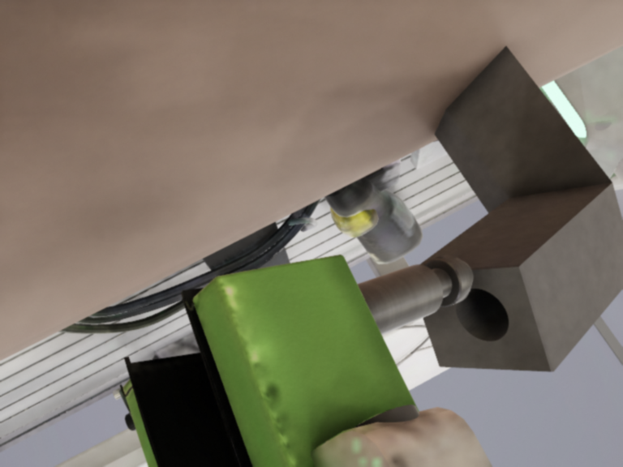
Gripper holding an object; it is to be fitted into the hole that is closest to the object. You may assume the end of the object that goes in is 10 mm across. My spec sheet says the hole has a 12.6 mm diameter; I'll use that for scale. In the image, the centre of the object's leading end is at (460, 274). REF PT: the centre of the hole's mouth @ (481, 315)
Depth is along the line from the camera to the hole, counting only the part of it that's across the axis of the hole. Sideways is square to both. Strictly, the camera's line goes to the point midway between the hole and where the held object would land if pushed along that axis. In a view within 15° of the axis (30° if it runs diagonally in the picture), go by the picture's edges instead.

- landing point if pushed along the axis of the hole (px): (472, 265)

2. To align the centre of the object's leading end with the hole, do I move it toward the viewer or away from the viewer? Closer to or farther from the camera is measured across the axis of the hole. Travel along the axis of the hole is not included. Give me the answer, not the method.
away

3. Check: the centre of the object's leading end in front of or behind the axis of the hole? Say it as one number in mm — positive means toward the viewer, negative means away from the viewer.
+7.4
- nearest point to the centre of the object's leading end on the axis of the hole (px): (470, 325)
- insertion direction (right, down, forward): [0.65, -0.37, 0.67]

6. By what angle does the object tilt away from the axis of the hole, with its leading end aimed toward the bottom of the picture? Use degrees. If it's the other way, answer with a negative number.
+10

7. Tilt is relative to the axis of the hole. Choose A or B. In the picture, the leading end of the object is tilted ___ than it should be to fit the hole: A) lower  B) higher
A
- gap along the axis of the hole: 4.8 mm
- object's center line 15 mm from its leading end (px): (417, 291)
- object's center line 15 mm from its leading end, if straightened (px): (421, 306)
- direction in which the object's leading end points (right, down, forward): [0.70, -0.17, 0.70]
